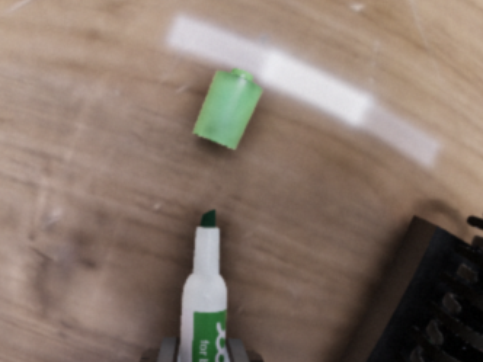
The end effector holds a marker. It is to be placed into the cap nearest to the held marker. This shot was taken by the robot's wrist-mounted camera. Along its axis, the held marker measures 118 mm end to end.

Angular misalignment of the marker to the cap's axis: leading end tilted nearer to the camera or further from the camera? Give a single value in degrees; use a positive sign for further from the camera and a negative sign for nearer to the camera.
8
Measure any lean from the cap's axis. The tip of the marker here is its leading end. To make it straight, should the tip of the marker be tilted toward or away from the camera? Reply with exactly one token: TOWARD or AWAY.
TOWARD
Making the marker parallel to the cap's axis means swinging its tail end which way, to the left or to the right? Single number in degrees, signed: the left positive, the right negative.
20
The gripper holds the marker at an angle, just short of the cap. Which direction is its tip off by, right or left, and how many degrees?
Left, 20 degrees
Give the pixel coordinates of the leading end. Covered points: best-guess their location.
[211, 209]
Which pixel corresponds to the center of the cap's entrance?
[213, 141]
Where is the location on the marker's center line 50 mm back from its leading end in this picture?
[204, 345]
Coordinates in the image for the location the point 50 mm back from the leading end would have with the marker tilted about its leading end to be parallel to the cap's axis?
[162, 329]
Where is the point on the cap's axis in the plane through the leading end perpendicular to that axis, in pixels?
[189, 200]
